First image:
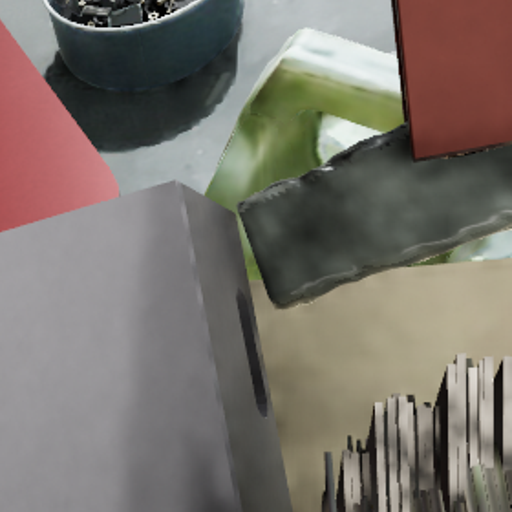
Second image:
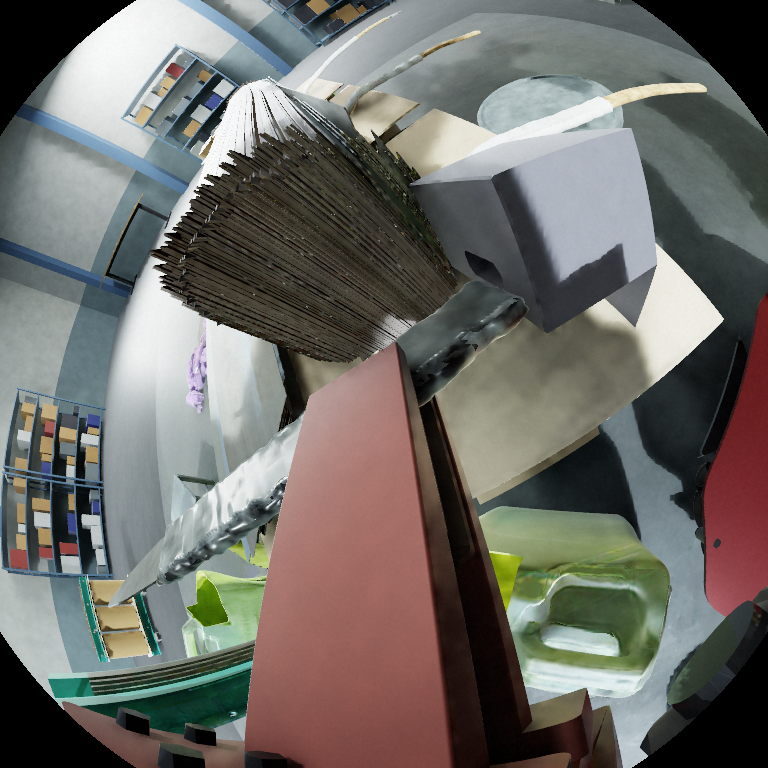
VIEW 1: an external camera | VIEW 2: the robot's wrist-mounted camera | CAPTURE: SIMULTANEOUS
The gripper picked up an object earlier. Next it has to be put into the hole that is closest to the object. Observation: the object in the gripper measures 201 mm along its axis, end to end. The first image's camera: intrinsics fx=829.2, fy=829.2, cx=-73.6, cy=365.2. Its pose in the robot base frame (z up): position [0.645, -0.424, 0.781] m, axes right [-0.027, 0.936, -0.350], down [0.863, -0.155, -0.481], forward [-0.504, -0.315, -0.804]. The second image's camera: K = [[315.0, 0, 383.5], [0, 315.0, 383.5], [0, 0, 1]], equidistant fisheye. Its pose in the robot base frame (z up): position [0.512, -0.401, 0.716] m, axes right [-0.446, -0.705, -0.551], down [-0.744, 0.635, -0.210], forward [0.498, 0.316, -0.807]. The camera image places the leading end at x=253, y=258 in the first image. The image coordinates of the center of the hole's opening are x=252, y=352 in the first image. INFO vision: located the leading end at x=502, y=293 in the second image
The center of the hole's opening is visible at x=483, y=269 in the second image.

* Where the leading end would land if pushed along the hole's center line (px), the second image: x=513, y=287
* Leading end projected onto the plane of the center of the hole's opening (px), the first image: x=235, y=262
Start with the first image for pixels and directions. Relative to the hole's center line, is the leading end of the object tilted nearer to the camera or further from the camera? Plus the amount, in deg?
Nearer, 4.5 degrees
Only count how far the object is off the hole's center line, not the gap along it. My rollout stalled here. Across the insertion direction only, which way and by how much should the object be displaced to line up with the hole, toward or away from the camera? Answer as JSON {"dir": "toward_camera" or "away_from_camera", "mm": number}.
{"dir": "toward_camera", "mm": 1.8}
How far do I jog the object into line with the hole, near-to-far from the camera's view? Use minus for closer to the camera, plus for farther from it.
-1.8 mm
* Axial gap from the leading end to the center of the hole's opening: 3.2 mm
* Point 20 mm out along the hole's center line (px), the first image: x=374, y=330
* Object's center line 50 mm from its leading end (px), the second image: x=337, y=423
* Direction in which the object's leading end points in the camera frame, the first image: [-0.82, 0.34, 0.47]
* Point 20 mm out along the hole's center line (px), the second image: x=423, y=302
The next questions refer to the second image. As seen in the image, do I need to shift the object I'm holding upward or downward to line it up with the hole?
upward
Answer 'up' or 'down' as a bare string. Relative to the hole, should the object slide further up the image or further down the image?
up
